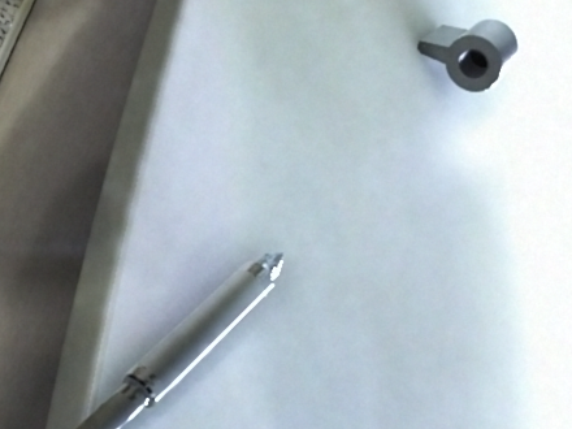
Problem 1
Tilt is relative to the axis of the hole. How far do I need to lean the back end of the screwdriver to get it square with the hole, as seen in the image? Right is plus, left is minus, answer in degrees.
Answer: 4°

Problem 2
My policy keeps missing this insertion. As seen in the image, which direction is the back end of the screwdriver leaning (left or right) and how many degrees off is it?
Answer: Left, 4 degrees

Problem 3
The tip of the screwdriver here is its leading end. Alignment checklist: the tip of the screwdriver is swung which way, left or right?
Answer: right

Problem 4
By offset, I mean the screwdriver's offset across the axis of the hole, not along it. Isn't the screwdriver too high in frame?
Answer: No

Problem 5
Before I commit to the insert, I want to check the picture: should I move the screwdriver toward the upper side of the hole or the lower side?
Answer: Move it toward the upper side in the picture.

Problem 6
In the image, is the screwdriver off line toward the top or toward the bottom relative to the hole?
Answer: Toward the bottom

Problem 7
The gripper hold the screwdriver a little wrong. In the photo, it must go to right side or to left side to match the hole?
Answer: Right side

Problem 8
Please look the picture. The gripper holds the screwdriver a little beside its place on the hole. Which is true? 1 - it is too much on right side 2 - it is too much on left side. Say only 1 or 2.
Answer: 2

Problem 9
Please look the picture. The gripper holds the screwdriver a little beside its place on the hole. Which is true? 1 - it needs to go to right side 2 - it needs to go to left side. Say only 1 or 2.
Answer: 1

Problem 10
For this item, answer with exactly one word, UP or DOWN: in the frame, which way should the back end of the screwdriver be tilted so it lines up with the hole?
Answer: UP
